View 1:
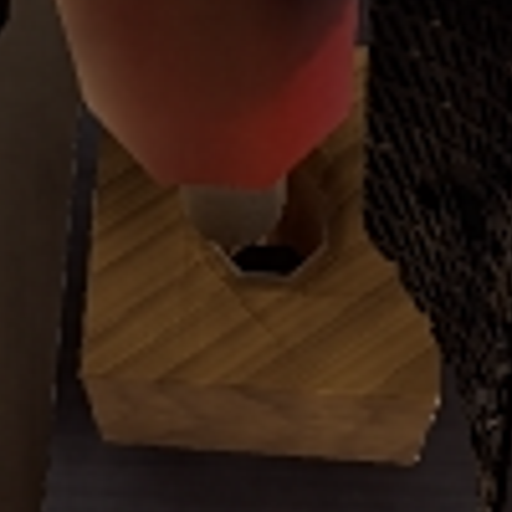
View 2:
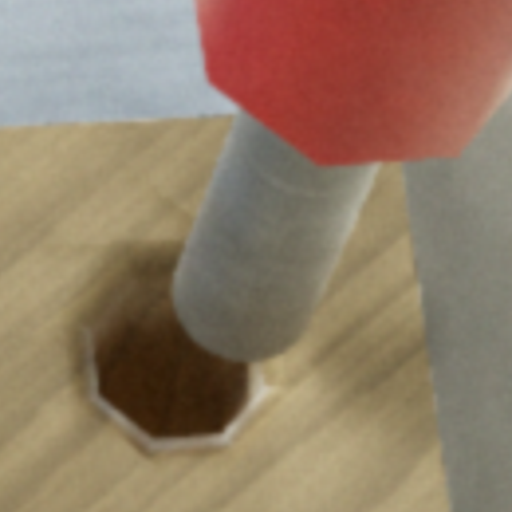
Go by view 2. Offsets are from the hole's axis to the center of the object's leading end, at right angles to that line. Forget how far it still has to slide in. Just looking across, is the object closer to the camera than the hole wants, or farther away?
farther away
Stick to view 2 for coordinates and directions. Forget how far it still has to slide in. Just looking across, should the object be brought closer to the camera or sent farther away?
closer
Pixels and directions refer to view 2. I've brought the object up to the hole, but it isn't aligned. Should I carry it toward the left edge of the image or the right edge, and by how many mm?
The left edge, 2.3 mm
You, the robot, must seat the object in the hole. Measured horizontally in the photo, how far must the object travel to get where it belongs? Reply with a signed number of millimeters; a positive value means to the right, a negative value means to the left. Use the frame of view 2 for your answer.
-2.3 mm
